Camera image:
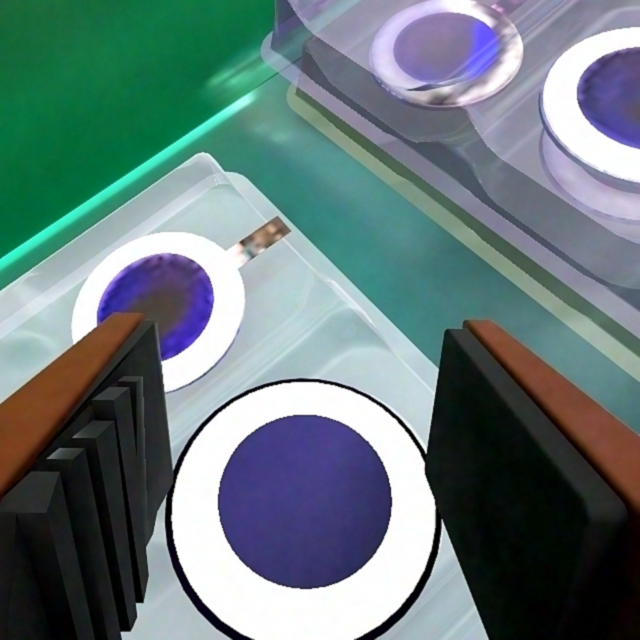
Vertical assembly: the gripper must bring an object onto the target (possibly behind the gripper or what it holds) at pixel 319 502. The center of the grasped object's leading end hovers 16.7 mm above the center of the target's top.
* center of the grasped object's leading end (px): (305, 497)
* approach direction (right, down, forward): [0.12, 0.39, 0.91]
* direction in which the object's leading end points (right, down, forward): [-0.06, 0.65, 0.76]
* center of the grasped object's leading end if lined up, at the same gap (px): (307, 498)
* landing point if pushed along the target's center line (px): (317, 501)
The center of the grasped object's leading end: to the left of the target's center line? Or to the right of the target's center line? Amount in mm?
0 mm
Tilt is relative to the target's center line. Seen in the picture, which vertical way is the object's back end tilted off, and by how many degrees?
Up, 17°
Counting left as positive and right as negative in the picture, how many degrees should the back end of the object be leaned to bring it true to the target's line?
10°
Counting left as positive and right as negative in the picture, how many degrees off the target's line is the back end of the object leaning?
-10°
